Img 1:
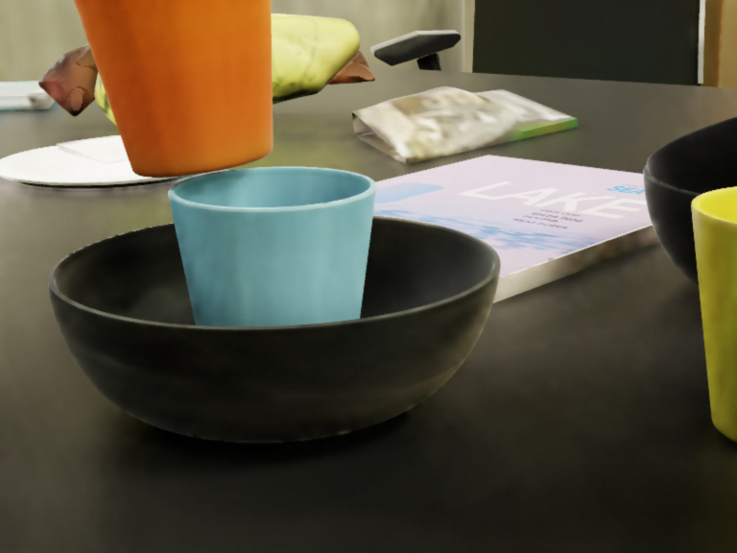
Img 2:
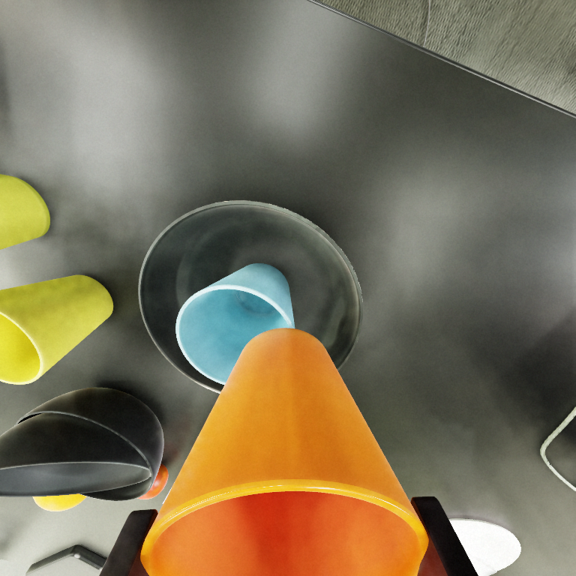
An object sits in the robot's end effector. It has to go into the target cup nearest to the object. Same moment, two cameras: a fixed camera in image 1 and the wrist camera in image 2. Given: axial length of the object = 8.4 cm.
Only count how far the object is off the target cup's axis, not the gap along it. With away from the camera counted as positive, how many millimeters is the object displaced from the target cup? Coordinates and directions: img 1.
21.4 mm

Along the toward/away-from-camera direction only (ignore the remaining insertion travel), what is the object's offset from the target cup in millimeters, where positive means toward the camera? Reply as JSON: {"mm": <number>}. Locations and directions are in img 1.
{"mm": -21.4}

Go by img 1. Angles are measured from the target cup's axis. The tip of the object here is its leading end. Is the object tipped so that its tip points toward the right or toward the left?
Its tip points toward the right.

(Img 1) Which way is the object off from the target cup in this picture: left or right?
left
